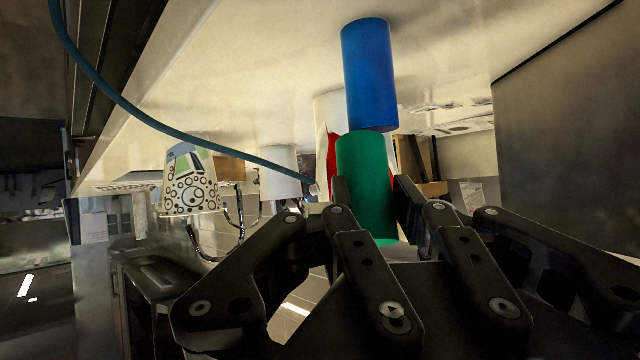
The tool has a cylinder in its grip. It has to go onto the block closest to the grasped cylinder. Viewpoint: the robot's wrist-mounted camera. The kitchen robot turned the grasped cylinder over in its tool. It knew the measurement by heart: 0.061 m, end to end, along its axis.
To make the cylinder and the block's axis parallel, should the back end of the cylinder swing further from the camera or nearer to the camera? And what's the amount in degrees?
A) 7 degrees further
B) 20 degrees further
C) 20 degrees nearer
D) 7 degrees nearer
B

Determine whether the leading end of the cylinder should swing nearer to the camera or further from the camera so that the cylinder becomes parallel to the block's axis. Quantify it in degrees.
20 degrees nearer

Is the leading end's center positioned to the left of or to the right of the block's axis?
left
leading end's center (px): (359, 141)
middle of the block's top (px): (373, 130)
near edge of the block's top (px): (374, 126)
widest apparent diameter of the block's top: 51 px
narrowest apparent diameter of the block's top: 8 px
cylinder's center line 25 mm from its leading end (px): (363, 180)
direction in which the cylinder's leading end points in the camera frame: [-0.05, -0.93, 0.35]
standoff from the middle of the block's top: 6 mm
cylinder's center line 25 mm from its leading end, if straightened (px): (363, 183)
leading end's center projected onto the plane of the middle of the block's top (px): (358, 132)
